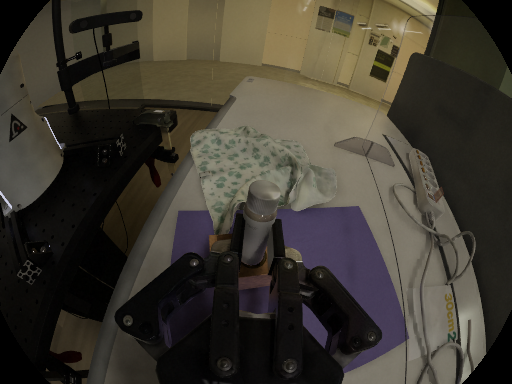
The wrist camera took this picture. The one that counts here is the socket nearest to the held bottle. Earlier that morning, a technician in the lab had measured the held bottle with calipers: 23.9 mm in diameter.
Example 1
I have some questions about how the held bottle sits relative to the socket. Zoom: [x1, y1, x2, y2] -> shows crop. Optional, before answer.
[170, 190, 310, 330]
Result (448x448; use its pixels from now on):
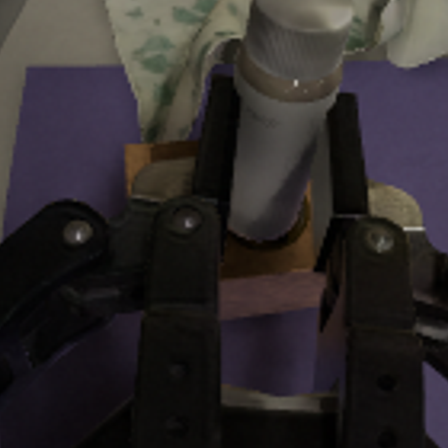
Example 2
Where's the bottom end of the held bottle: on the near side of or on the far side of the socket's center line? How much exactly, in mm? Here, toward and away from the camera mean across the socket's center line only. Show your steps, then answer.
Leading end at (257, 208), socket at (263, 208)
Gap along the axis ≈ 18.5 mm
Pushed straight in, it lands at (251, 231)
Its miss has a component of 25.0 px to the near side
Scale that way ≈ 2.84 px/mm
Offset = 25.0 / 2.84 = 8.8 mm
Final answer: 8.8 mm to the near side
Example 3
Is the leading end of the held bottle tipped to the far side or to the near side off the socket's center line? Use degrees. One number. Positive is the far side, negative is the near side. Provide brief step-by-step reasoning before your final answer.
If it were straight, the held bottle would be seen about 24° from end-on
It's seen about 33° from end-on
Its upper end leans 33 - 24 = 9° to the far side, so its leading end points to the near side
Final answer: -9
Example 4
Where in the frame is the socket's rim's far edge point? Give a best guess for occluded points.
(272, 173)
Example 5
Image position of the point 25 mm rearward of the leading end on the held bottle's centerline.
(268, 156)
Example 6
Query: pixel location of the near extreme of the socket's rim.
(254, 245)
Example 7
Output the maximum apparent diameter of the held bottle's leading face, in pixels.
80
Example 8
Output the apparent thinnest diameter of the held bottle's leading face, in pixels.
66
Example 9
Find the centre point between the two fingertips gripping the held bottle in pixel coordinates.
(279, 113)
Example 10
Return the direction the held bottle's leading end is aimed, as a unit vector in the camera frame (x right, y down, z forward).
[-0.14, 0.77, 0.62]
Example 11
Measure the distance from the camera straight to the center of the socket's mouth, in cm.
20.3 cm
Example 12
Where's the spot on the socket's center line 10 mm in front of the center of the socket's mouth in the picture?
(267, 195)
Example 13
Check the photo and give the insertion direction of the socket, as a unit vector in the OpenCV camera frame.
[-0.12, 0.67, 0.73]
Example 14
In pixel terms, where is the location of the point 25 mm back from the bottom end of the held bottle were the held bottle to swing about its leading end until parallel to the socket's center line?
(266, 169)
